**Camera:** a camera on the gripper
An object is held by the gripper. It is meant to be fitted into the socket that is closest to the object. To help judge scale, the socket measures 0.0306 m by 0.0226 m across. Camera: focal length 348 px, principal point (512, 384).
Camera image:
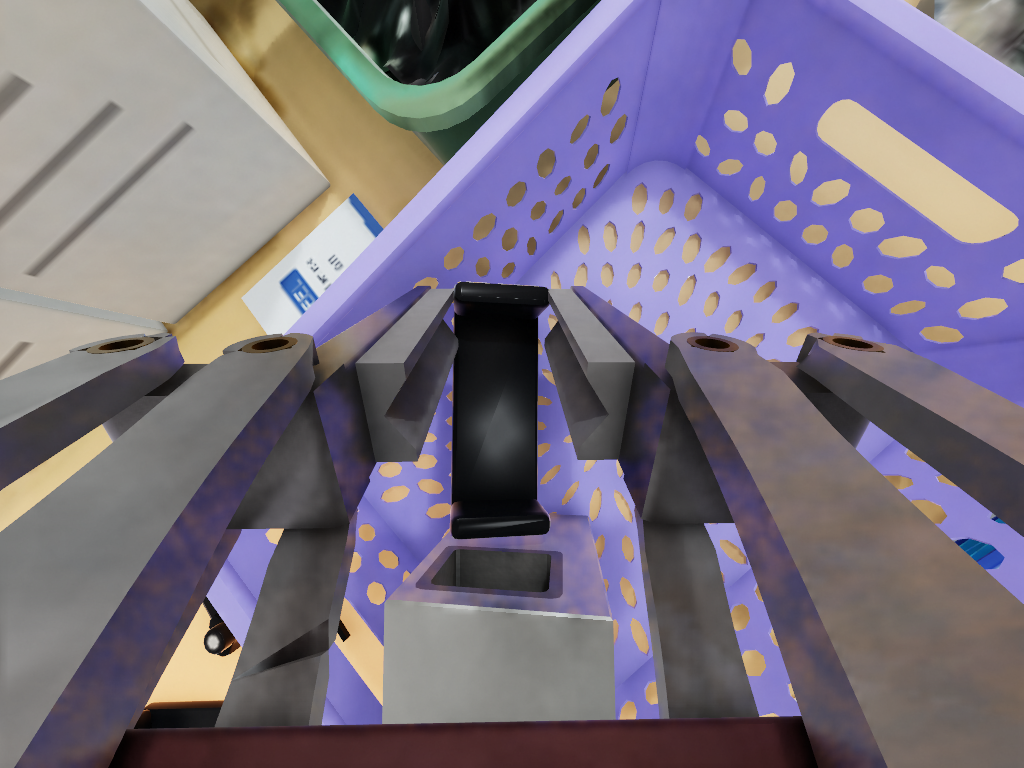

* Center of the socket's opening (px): (495, 567)
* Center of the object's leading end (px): (497, 526)
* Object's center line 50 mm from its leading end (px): (498, 371)
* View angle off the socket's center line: 66°
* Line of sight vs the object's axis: 71°
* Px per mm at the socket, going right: 3.6
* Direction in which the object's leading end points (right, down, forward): [-0.01, 1.00, -0.05]
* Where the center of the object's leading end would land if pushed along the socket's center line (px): (497, 548)
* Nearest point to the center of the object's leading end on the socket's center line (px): (495, 542)
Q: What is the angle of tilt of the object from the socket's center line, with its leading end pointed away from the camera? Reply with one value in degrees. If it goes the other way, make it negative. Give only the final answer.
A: 1
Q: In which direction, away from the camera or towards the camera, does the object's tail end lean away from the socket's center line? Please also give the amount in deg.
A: Towards, 1°
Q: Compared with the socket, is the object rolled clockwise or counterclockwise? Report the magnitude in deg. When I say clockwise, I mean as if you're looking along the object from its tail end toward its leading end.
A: Counterclockwise, 17°
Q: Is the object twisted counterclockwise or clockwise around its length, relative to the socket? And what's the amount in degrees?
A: Counterclockwise, 17°
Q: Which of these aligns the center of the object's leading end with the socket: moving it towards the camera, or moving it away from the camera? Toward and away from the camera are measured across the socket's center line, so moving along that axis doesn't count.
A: Towards
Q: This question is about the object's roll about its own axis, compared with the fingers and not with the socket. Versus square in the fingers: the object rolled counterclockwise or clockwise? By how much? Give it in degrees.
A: Counterclockwise, 8°
